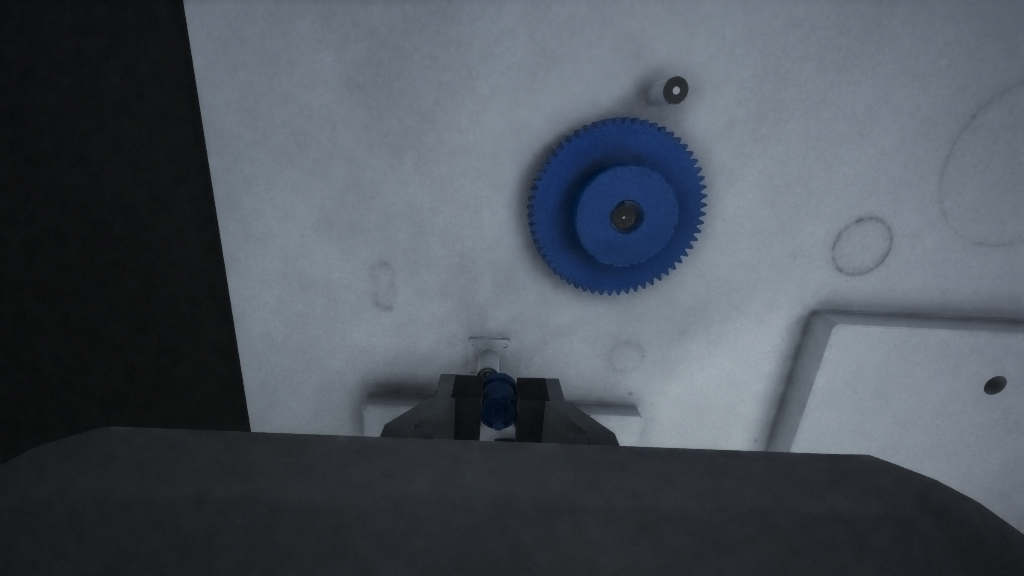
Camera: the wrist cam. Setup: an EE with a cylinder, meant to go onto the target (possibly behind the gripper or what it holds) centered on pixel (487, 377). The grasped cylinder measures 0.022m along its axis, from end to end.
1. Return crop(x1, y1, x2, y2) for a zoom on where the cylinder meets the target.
crop(440, 330, 550, 440)
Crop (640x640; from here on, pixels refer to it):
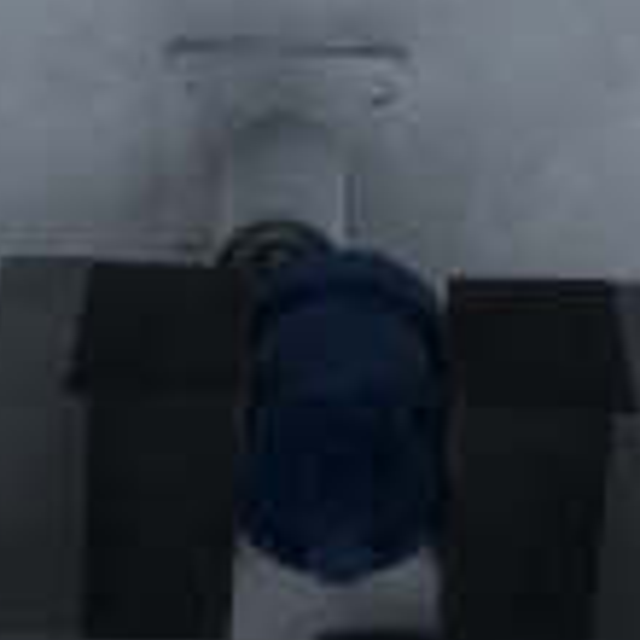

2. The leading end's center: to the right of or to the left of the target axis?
right

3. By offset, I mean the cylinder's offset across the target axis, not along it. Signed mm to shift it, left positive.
3.9 mm

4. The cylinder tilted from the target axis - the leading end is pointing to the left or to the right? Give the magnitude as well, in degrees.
0 degrees

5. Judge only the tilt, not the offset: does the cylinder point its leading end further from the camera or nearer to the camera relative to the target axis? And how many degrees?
further, 1 degree

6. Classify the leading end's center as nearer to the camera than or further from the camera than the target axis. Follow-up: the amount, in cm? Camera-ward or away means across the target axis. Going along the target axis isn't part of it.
further, 0.19 cm

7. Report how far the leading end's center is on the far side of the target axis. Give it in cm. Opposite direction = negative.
0.19
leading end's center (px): (338, 345)
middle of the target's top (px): (279, 278)
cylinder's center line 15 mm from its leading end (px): (337, 483)
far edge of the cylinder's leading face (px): (336, 443)
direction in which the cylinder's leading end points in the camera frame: [-0.03, -0.31, 0.95]
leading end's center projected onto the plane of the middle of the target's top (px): (338, 304)
